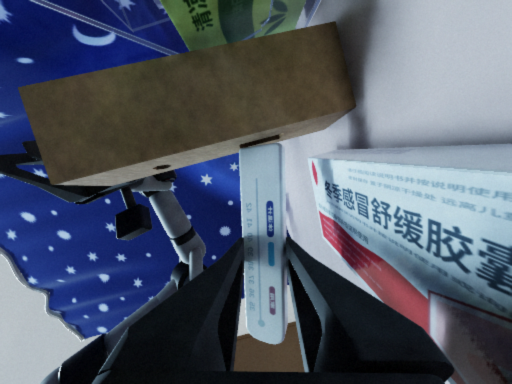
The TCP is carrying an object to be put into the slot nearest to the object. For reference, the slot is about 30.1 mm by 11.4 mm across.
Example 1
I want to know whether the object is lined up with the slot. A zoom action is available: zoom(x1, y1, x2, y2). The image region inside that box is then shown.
zoom(180, 100, 370, 290)
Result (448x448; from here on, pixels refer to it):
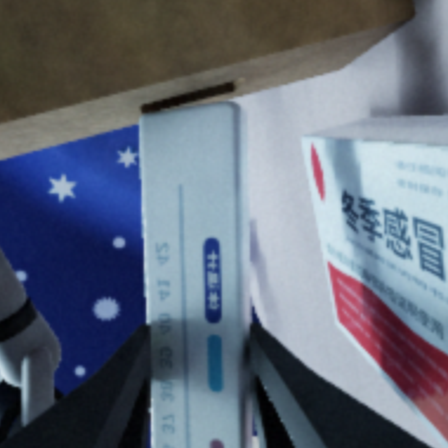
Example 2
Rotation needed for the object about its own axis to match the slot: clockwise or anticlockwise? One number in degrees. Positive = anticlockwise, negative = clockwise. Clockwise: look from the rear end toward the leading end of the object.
-28
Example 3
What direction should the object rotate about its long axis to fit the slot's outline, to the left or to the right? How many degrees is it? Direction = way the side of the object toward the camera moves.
28° right
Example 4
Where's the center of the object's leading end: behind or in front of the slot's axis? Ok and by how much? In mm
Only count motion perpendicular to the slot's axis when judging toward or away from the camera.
Can't tell exactly from this view: probably between 12 mm in front and 0 mm. I'd look again from closer, or from another side.
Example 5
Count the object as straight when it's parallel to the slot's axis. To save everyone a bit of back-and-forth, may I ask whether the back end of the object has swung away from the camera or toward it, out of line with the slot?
Away
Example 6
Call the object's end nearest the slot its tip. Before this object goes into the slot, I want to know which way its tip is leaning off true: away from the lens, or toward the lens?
Toward the lens
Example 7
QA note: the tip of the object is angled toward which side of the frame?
Right
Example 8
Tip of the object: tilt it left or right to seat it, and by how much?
Left by 14°
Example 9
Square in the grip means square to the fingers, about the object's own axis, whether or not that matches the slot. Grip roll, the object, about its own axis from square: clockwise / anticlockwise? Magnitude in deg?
21° anticlockwise
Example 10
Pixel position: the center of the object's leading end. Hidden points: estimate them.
[193, 107]
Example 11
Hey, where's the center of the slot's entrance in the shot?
[191, 97]
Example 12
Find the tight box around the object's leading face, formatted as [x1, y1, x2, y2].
[144, 98, 244, 113]
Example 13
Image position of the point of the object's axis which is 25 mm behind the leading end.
[195, 197]
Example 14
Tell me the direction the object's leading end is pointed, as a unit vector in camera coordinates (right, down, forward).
[-0.04, -0.99, -0.11]
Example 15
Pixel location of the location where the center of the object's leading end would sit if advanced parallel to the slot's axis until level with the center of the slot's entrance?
[189, 94]
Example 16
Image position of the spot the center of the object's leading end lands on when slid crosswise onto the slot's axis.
[194, 109]
